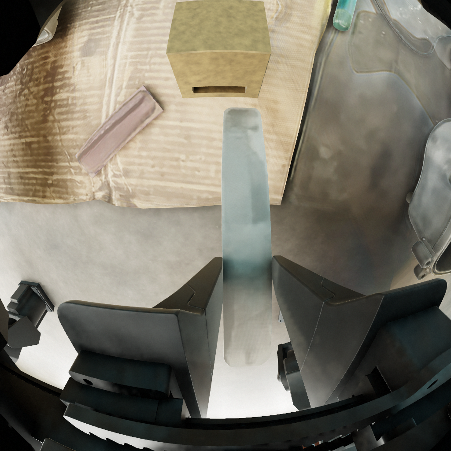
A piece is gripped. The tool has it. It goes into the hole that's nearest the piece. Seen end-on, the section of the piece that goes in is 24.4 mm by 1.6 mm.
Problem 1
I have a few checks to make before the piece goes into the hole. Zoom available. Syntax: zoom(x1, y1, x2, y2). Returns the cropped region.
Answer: zoom(110, 60, 320, 270)
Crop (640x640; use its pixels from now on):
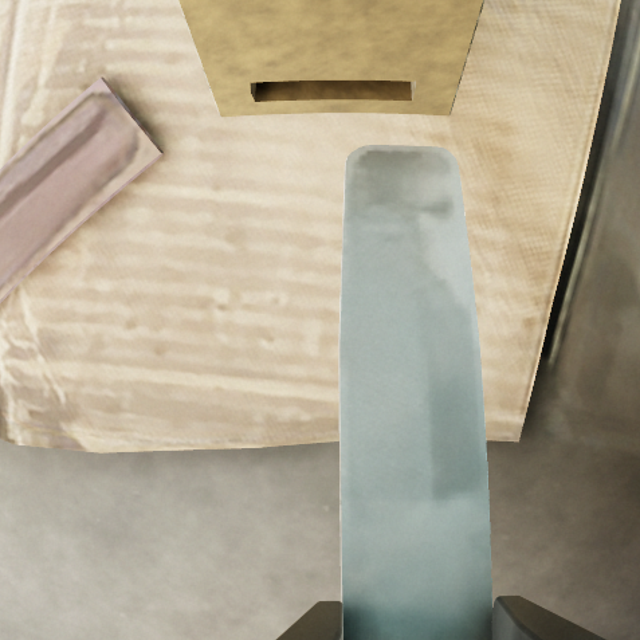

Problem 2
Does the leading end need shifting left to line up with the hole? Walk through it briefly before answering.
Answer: Leading end at (402, 146), hole at (332, 90)
Gap along the axis ≈ 2.8 mm
Pushed straight in, it lands at (402, 135)
Its miss has a component of 68.8 px right
Scale that way ≈ 5.19 px/mm
Offset = 68.8 / 5.19 = 13.3 mm
Final answer: Yes

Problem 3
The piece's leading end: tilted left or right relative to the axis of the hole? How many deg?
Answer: Left, 1°

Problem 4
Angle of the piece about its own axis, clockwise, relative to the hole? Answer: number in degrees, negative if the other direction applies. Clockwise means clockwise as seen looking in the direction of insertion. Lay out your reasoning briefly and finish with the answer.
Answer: Across its leading end, its midline runs from (356, 146) to (448, 148)
Matched to the hole, that would run from (355, 146) to (448, 148)
So it's rolled about 1° clockwise
Final answer: 1

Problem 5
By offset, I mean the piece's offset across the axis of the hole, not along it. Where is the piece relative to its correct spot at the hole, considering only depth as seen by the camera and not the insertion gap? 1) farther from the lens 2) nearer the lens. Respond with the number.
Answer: 1

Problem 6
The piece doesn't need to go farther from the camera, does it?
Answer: No, it doesn't.

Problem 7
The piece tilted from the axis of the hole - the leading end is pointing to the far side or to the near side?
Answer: Far side

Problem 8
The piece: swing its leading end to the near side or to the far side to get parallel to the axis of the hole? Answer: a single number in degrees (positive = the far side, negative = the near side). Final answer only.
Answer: -11

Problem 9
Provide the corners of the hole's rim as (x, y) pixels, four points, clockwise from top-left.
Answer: (248, 82), (417, 81), (413, 101), (253, 102)

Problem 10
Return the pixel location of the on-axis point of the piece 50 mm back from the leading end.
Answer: (413, 370)

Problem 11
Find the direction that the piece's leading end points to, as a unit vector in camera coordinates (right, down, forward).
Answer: [-0.01, -0.99, 0.14]
